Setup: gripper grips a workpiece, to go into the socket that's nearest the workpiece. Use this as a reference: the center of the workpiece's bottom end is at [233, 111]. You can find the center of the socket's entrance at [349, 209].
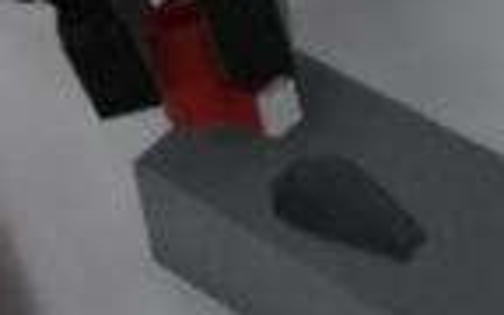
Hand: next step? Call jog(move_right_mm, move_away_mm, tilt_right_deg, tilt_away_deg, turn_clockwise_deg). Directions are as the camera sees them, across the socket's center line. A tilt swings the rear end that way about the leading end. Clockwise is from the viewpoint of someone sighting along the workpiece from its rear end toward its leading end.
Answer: jog(14.4, -11.6, 9, -16, 0)
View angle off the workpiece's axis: 60°
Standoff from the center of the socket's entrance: 9.1 mm
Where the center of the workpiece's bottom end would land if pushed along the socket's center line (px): [239, 155]
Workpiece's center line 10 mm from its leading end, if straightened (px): [227, 59]
